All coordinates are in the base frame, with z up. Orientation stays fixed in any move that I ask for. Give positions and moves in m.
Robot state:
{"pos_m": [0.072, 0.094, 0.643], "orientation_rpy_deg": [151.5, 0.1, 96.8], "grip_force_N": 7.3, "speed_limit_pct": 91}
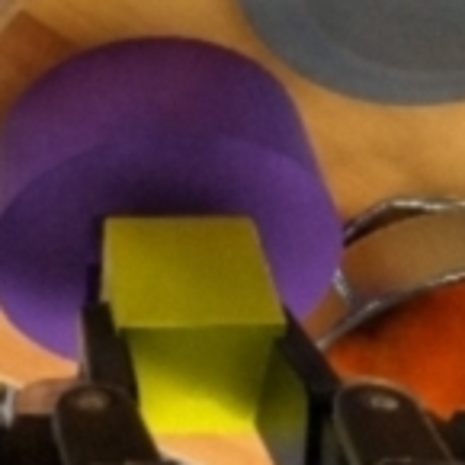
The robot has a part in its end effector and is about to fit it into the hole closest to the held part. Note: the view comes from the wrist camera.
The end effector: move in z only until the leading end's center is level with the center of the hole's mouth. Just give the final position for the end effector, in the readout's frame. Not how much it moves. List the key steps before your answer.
Now at [0.072, 0.094, 0.643]
Move by [0.000, 0.000, -0.006]
x: 0.072 + 0.000 = 0.072
y: 0.094 + 0.000 = 0.094
z: 0.643 - 0.006 = 0.637
Answer: [0.072, 0.094, 0.637]
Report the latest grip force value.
7.3 N
